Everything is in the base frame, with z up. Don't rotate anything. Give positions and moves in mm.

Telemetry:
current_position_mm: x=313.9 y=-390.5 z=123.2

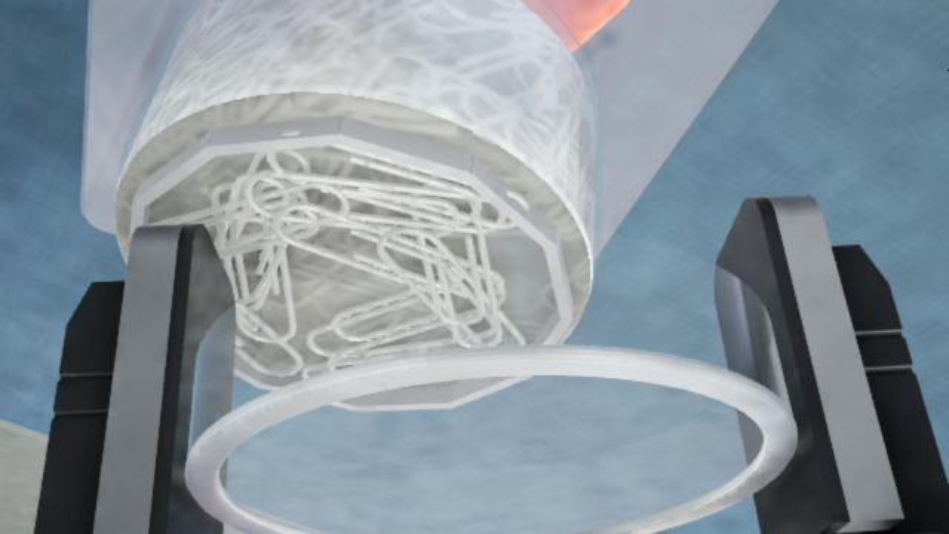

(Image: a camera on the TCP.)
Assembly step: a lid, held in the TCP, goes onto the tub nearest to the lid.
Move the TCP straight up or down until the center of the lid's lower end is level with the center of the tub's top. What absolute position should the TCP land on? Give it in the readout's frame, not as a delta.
x=313.9 y=-390.5 z=110.0
